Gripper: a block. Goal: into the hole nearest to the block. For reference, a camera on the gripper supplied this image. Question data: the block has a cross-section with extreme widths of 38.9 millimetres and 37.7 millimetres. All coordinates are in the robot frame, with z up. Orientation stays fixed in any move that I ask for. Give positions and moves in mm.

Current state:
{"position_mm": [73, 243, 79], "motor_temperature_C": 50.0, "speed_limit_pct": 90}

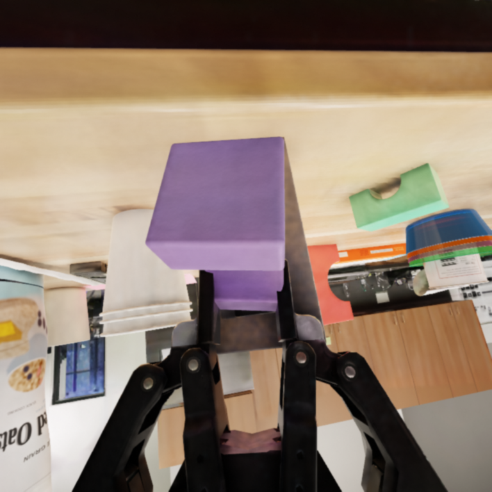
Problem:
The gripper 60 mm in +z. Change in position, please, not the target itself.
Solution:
[0, 0, 60]
